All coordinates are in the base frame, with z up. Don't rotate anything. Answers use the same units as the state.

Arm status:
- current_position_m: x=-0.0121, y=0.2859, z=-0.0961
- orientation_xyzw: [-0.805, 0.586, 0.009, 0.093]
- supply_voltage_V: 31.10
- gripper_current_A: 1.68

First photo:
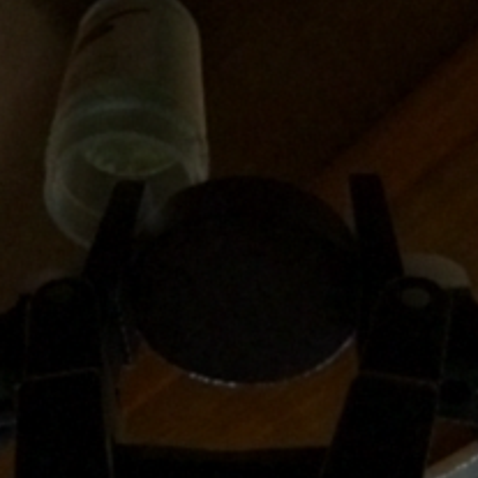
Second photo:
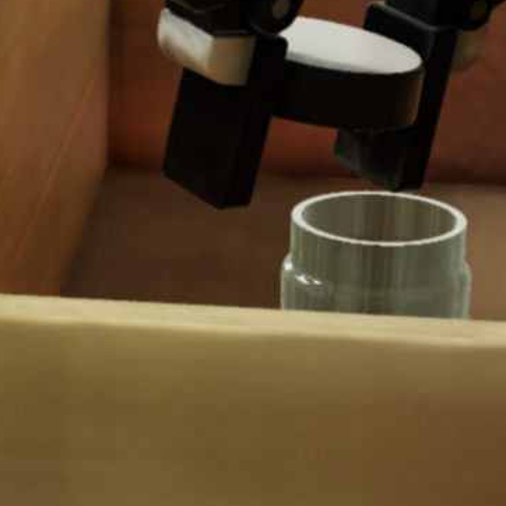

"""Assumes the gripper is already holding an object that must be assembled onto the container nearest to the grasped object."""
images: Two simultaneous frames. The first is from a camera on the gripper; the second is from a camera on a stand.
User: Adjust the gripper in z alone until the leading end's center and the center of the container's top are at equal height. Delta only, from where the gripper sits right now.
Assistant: x=0.0000, y=0.0000, z=-0.0327
